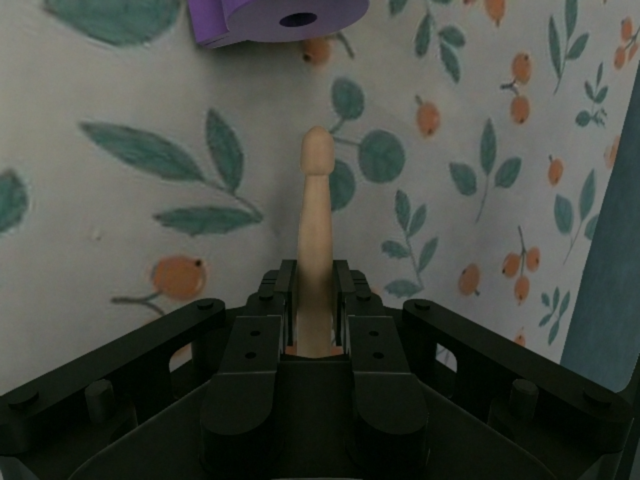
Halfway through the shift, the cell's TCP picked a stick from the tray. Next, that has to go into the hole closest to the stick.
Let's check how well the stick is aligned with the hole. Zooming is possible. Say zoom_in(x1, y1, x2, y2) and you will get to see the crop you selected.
zoom_in(90, 0, 450, 360)
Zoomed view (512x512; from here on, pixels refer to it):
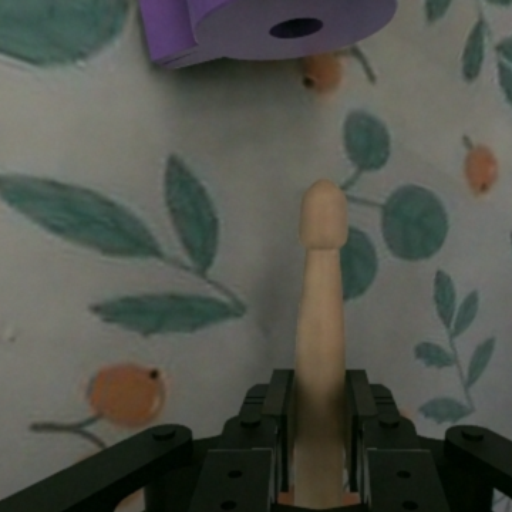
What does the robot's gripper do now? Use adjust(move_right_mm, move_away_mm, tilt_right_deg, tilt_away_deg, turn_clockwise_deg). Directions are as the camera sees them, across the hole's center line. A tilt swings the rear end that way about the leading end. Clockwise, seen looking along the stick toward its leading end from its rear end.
adjust(-1.9, 10.4, 8, 0, 0)
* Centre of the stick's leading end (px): (323, 179)
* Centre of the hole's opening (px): (296, 28)
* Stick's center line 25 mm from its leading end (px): (323, 270)
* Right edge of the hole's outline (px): (323, 24)
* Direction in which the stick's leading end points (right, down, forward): [0.01, -0.97, -0.26]
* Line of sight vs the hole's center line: 73.0°
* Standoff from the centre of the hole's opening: 40.4 mm
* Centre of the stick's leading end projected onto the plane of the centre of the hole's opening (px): (301, 13)
